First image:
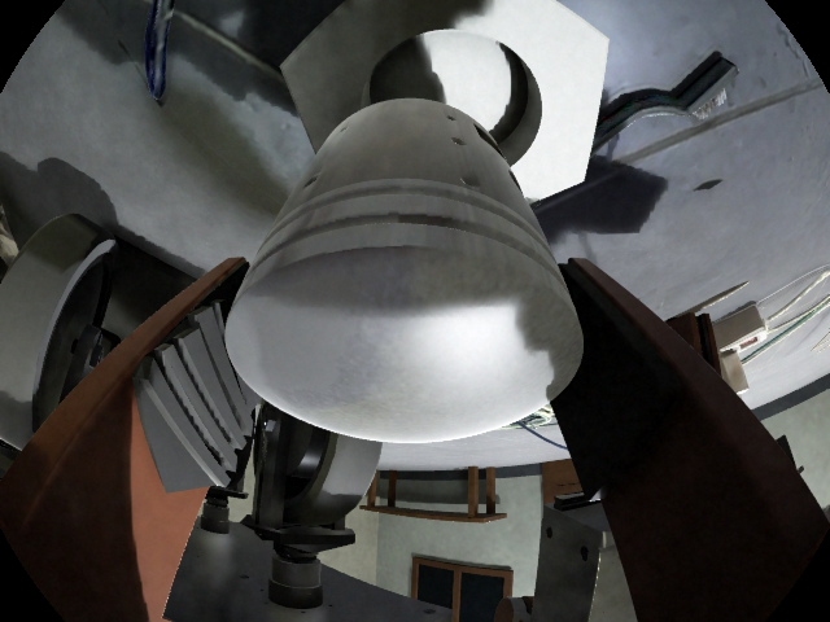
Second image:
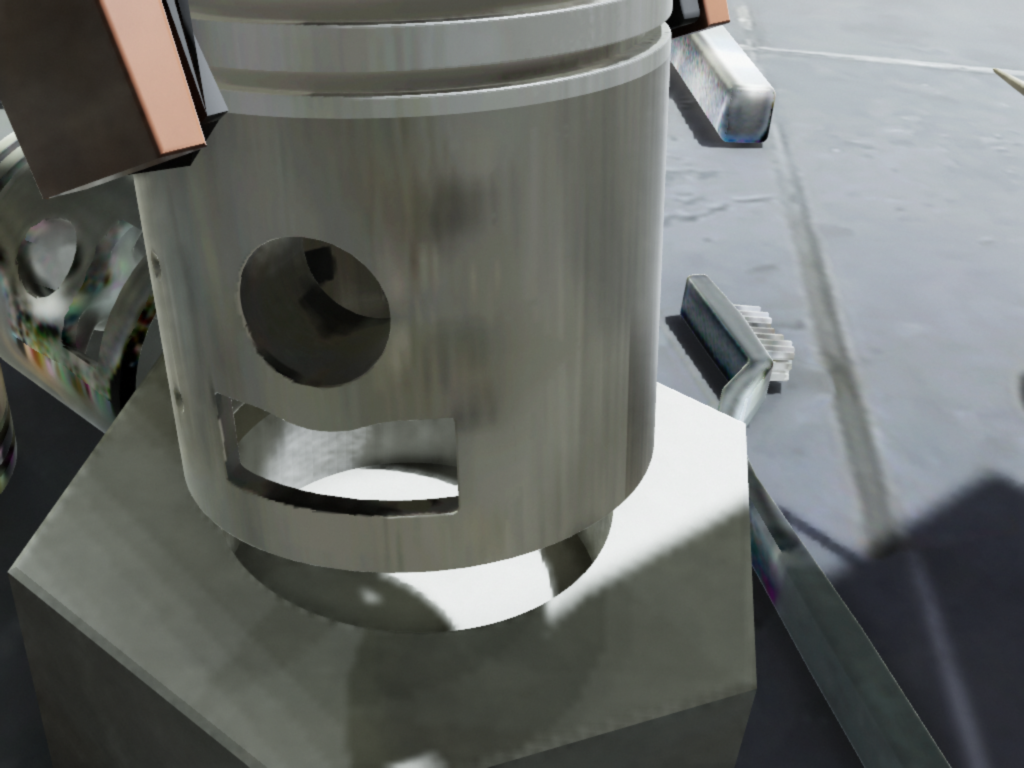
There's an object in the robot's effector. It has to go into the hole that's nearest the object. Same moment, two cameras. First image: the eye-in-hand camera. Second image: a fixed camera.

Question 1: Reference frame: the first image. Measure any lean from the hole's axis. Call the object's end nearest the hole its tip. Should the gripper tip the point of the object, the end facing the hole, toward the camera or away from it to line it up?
Toward the camera
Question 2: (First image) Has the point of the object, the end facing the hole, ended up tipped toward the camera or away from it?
Away from it
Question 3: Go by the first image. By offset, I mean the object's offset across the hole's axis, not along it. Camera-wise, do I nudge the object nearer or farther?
nearer
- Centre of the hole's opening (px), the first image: (452, 115)
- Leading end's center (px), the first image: (410, 193)
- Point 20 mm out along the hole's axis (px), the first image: (456, 145)
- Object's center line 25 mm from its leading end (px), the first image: (407, 247)
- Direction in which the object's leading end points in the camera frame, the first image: [0.01, -0.77, 0.64]
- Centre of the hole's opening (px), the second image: (418, 486)
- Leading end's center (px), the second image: (421, 435)
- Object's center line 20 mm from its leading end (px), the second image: (412, 285)
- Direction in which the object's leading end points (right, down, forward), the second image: [0.02, 0.89, 0.46]
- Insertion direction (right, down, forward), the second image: [-0.07, 0.82, 0.57]
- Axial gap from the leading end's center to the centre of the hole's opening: 24.2 mm
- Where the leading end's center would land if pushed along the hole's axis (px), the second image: (416, 577)
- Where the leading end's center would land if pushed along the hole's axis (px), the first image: (413, 151)
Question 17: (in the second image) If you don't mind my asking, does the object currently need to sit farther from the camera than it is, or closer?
farther
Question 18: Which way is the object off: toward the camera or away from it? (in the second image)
Toward the camera, 19.1 mm.
